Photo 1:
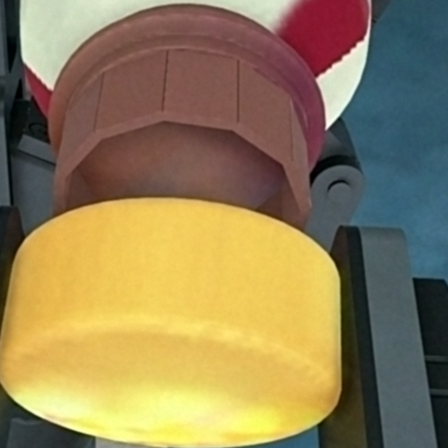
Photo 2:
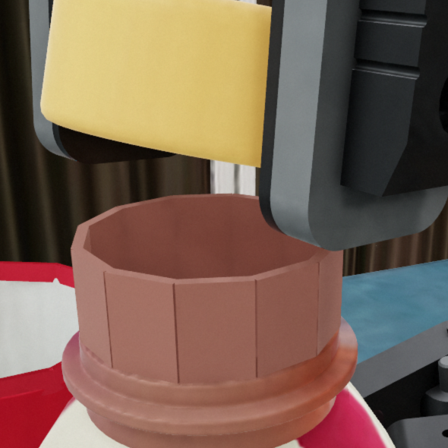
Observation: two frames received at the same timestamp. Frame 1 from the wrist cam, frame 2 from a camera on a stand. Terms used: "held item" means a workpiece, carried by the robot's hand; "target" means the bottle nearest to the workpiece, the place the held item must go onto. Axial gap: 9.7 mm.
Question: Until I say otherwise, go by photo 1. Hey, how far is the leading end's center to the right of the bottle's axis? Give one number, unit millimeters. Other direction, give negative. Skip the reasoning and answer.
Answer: 0.5
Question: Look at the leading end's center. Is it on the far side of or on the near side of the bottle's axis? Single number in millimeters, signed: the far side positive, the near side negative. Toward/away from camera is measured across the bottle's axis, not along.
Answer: -0.4
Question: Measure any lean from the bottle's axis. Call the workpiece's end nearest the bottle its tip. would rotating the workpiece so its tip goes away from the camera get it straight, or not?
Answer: yes
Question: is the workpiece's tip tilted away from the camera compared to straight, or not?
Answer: no
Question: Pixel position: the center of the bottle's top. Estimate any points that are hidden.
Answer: [178, 218]
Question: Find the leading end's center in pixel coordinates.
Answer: [177, 273]
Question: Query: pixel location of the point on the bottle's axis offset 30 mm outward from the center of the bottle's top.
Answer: [161, 418]
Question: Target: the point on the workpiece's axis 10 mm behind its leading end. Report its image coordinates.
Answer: [172, 350]
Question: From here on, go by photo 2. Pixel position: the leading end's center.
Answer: [202, 152]
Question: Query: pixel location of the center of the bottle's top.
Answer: [208, 230]
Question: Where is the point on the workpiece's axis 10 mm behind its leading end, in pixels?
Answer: [216, 66]
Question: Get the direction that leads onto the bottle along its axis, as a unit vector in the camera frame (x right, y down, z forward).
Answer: [-0.01, 0.91, 0.41]
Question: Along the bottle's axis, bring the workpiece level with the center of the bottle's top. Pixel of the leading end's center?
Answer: [203, 229]
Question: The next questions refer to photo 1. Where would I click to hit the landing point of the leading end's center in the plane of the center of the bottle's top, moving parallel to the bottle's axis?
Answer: [182, 217]
